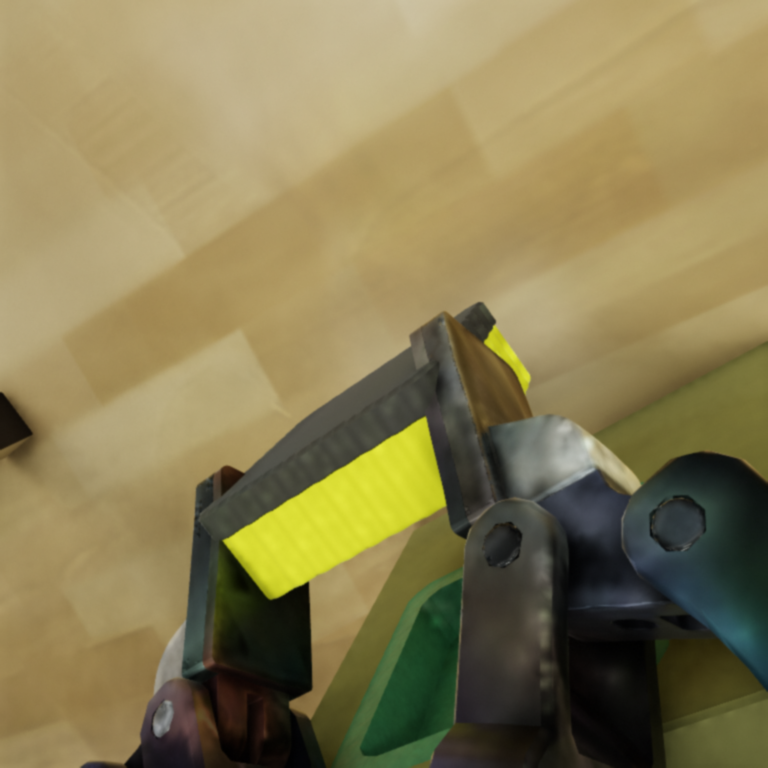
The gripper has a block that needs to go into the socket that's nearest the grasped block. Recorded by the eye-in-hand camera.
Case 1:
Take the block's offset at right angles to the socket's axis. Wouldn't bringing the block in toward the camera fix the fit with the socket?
Yes
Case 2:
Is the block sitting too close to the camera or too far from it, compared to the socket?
Too far
